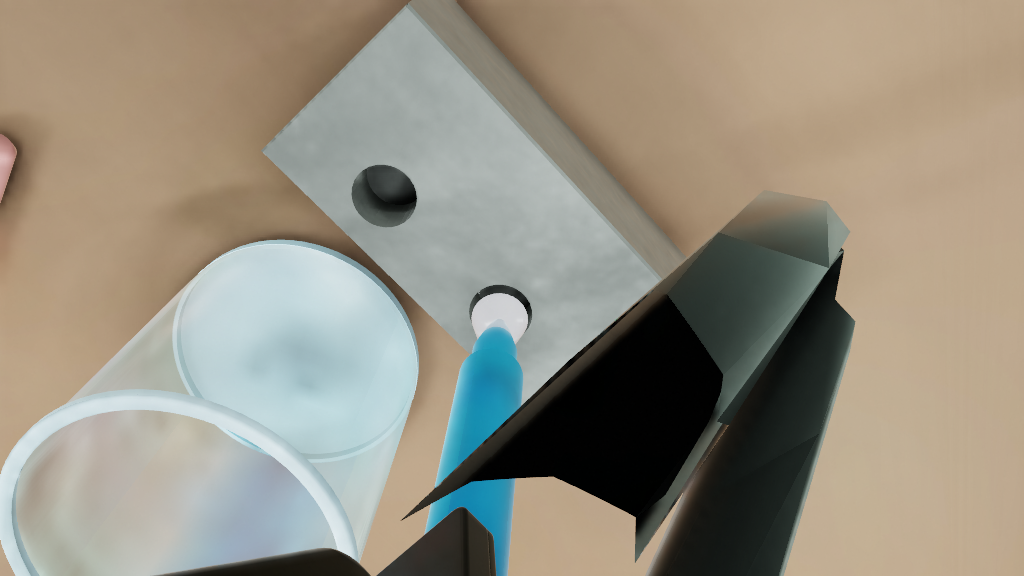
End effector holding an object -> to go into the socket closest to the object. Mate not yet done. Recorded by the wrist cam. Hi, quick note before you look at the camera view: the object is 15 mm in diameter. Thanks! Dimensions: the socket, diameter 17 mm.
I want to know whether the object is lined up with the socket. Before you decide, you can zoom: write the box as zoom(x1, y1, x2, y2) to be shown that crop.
zoom(430, 280, 620, 470)
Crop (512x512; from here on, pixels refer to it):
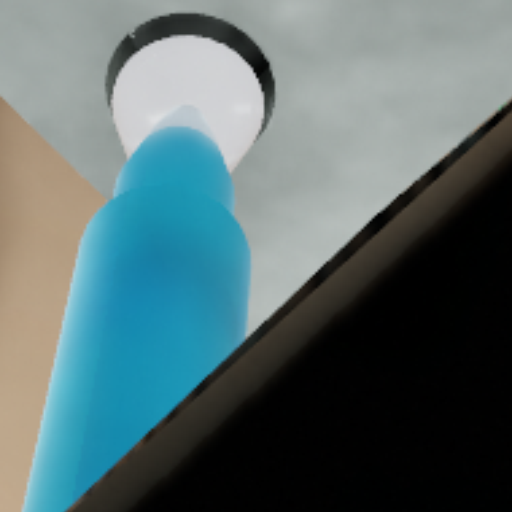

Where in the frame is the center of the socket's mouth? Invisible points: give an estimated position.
(190, 90)

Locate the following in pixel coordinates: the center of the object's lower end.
(189, 97)

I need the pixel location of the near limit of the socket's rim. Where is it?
(207, 14)

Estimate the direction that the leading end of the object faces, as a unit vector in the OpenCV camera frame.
[0.05, -0.38, 0.92]

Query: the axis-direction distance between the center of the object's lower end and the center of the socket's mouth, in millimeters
2.2

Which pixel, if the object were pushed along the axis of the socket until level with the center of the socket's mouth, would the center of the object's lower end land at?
(191, 87)

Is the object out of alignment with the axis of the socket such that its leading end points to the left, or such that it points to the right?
Left

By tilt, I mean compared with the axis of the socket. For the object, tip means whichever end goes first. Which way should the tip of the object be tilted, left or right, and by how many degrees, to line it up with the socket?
Right, 2 degrees

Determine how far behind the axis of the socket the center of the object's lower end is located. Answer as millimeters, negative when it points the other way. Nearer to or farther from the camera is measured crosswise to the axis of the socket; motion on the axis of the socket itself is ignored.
-0.3

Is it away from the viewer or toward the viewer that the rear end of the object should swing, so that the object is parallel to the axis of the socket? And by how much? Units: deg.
4° away
